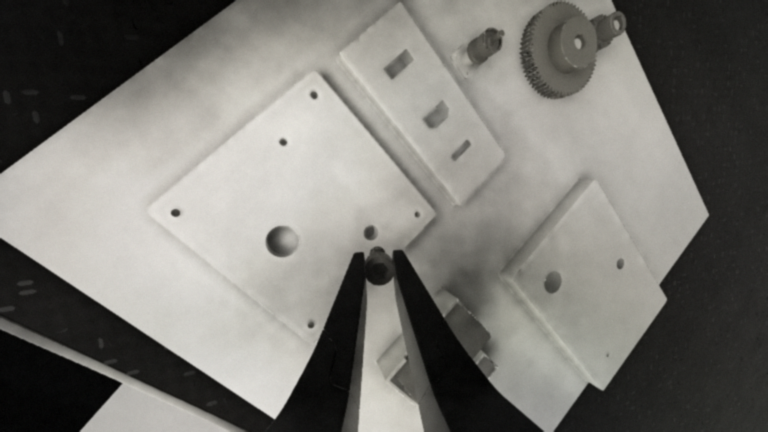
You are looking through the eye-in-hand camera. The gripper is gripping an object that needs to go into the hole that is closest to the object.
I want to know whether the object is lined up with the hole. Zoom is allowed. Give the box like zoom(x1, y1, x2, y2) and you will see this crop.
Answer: zoom(340, 200, 440, 300)
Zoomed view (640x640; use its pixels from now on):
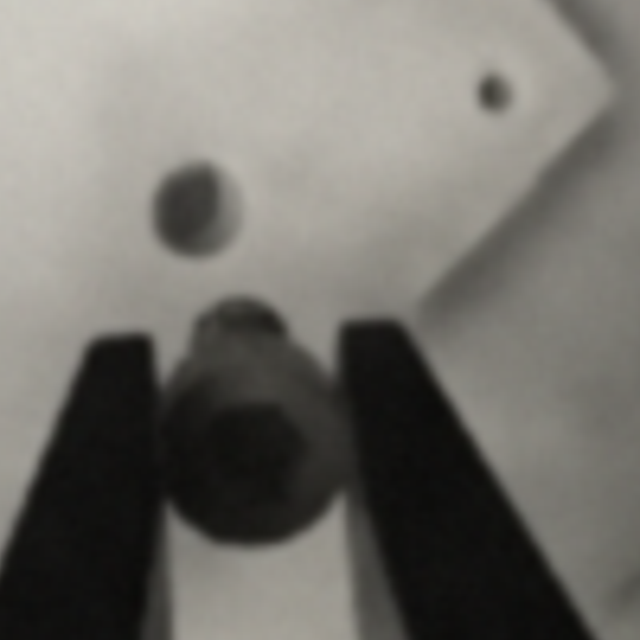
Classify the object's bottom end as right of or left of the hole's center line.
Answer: left
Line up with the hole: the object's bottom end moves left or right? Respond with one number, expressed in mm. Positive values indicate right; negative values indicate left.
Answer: 3.2
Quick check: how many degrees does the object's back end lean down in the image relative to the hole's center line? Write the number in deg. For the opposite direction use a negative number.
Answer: 2
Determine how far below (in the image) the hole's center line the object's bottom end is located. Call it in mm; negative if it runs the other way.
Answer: 7.4
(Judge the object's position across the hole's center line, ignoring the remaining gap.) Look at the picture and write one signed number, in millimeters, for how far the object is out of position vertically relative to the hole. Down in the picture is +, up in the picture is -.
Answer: +7.4 mm
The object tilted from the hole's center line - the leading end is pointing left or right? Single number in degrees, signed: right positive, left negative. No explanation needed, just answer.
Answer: 15
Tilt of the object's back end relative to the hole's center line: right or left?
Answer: left
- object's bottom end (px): (238, 344)
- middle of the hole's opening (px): (200, 210)
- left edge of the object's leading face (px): (188, 344)
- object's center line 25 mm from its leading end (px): (250, 440)
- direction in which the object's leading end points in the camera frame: [-0.06, -0.12, 0.99]
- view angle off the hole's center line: 18°
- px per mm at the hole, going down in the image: 10.6
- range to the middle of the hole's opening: 16.5 cm
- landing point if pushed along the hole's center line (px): (167, 290)
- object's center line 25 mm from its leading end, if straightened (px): (344, 425)
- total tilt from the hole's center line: 15°
